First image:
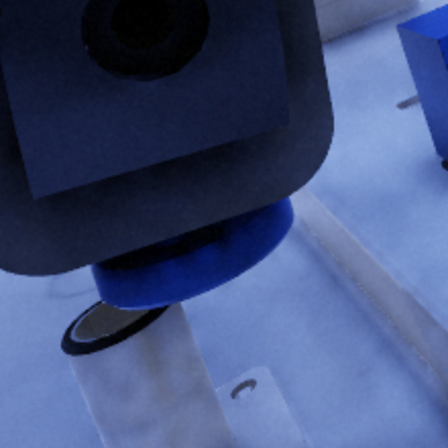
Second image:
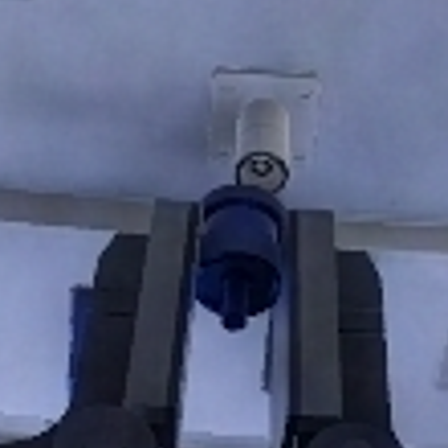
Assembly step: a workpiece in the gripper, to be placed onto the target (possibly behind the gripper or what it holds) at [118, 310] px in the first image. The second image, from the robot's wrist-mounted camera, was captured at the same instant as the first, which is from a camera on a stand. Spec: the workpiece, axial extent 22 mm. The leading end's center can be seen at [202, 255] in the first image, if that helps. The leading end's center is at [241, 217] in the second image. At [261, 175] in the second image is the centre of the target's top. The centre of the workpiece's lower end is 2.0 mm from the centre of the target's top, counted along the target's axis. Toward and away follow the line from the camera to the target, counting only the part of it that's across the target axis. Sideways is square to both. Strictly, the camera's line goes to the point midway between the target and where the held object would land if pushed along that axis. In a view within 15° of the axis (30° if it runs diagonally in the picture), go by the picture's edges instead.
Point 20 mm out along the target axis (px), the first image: [23, 78]
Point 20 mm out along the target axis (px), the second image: [258, 261]
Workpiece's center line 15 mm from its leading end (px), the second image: [236, 286]
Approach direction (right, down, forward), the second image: [0.05, -0.47, 0.88]
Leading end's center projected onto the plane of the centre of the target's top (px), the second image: [241, 209]
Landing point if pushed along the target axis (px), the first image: [211, 277]
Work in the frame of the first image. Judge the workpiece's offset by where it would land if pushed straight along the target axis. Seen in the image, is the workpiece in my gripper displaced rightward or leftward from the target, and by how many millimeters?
Rightward, 6.7 mm
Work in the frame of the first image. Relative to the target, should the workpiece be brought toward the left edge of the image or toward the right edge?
It should be brought toward the left edge.
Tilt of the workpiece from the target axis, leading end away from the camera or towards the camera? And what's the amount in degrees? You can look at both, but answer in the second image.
3° towards
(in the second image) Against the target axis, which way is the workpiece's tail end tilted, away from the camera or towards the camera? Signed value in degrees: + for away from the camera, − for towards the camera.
3
